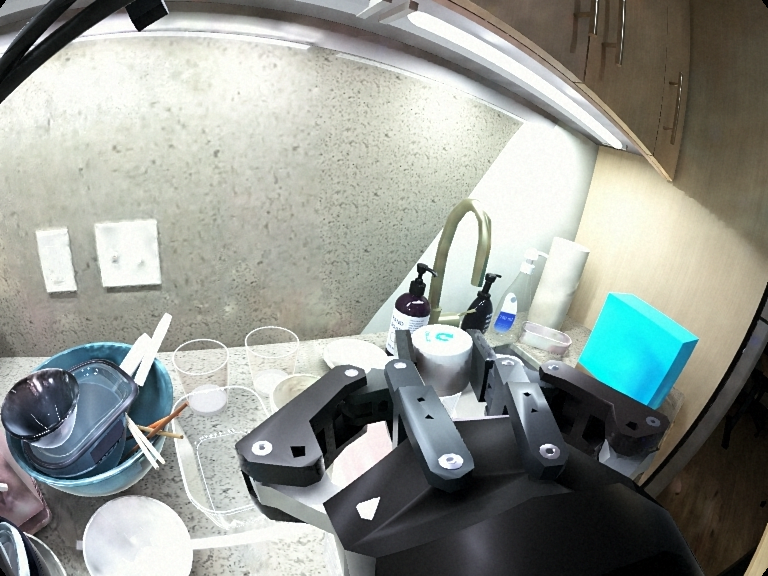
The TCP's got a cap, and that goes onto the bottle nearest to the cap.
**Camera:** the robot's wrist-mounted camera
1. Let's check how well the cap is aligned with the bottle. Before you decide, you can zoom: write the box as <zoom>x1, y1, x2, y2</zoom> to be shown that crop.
<zoom>380, 310, 480, 410</zoom>
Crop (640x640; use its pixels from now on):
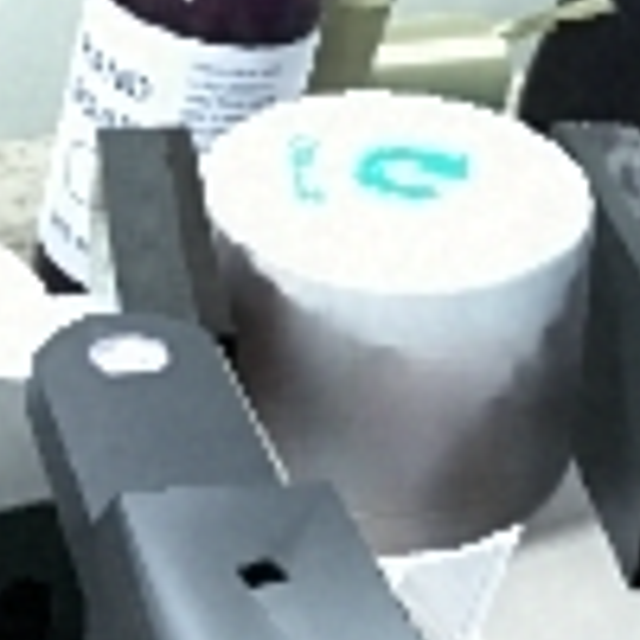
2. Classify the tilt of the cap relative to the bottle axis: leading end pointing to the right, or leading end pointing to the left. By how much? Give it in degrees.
Right, 9 degrees
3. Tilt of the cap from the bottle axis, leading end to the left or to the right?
Right
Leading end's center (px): (369, 431)
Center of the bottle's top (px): (382, 453)
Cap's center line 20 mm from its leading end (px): (395, 217)
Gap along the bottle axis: 3.5 mm
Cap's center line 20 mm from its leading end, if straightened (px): (437, 226)
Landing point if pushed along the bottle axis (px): (358, 464)
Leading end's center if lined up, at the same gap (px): (394, 421)
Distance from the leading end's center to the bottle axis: 2.9 mm
